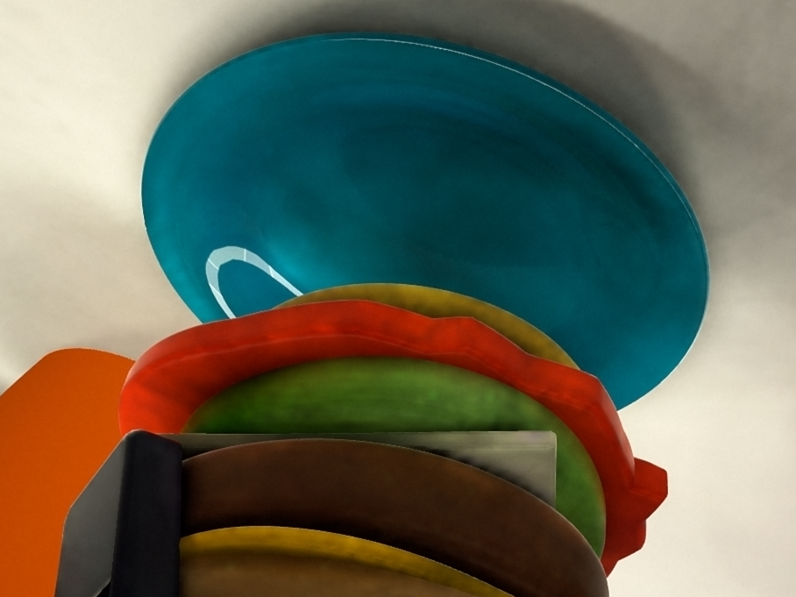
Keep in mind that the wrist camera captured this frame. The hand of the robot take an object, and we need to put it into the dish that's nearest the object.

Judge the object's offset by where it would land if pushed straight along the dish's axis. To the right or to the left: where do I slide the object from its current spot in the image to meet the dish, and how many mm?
To the left, 5 mm
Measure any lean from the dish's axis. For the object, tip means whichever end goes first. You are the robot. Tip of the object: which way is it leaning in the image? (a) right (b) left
b
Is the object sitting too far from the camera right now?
Yes
